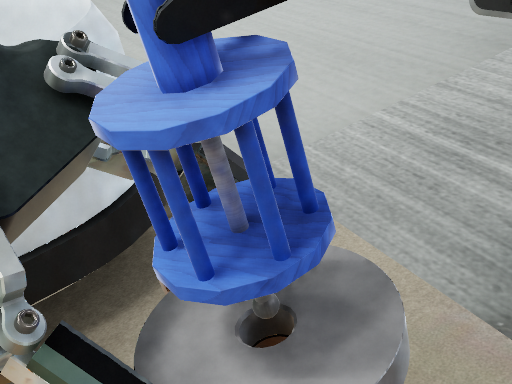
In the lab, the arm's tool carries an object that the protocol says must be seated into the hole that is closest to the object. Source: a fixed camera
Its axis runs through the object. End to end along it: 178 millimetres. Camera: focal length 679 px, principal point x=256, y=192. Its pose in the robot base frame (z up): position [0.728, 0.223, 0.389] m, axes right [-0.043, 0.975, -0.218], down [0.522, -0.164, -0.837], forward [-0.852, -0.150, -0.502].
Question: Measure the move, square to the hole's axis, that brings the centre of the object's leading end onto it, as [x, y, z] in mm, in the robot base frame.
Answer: [1.2, -1.5, 0.0]
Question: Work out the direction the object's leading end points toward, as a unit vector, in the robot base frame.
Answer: [-0.02, 0.04, -1.00]
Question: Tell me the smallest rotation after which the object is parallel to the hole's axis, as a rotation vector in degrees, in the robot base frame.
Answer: [-2, -1, 0]
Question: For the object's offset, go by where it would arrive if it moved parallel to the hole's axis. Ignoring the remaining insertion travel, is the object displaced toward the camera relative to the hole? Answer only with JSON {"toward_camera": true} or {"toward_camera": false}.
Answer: {"toward_camera": false}
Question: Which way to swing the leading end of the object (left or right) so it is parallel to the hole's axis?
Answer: left
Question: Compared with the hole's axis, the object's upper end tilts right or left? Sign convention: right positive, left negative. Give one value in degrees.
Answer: -2
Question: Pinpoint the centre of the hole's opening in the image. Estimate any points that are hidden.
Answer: x=265, y=324
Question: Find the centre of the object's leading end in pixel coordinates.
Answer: x=269, y=315
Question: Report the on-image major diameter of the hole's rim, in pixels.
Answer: 59 px
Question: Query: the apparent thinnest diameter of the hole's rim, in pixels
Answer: 39 px
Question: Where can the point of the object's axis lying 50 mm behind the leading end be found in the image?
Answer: x=221, y=171
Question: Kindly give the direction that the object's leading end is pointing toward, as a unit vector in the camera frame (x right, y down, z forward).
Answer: [0.25, 0.82, 0.51]
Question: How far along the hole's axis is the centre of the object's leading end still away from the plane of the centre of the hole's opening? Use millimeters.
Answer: 2.5 mm
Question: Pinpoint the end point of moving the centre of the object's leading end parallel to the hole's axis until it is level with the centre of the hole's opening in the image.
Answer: x=270, y=321
